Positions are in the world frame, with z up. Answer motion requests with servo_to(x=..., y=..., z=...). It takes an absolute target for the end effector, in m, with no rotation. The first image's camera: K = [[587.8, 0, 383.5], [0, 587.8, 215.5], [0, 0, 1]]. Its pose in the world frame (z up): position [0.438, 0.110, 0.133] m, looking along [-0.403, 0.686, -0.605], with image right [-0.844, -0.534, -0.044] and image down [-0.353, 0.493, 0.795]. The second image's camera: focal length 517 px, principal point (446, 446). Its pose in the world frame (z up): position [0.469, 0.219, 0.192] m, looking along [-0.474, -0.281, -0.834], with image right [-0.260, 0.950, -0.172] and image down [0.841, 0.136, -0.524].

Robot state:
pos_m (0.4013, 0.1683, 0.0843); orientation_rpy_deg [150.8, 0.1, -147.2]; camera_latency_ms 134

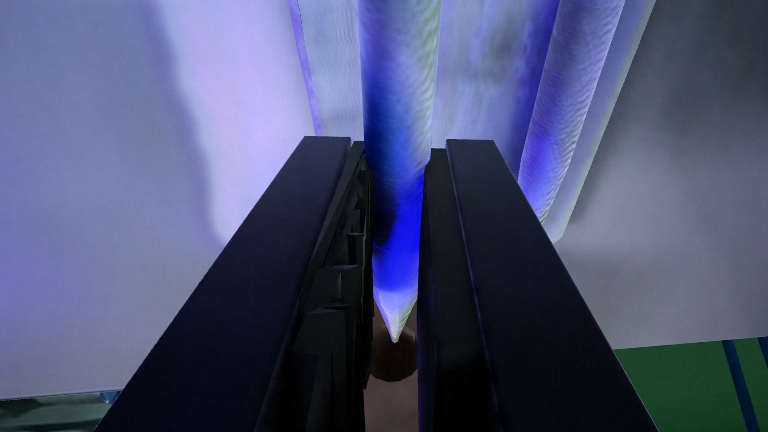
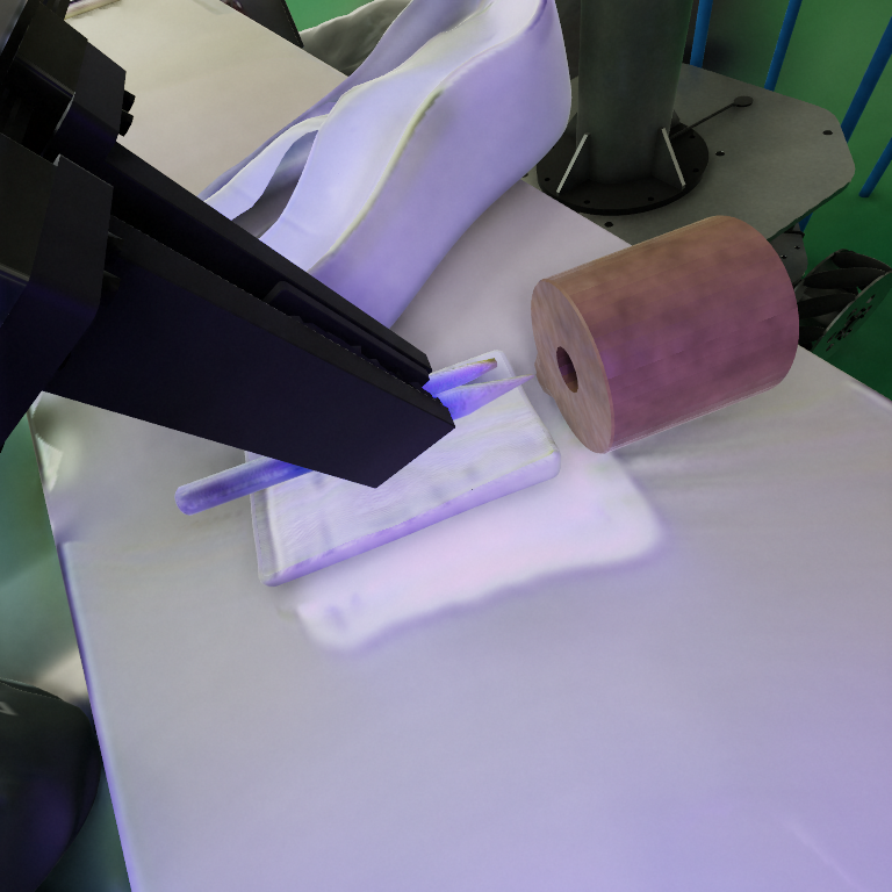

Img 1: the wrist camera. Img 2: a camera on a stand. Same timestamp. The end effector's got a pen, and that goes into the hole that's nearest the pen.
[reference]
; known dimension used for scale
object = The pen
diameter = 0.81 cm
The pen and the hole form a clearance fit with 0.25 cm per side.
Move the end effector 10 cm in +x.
servo_to(x=0.5013, y=0.1683, z=0.0843)
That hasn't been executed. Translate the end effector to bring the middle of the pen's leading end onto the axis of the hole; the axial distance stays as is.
servo_to(x=0.4021, y=0.1688, z=0.0826)
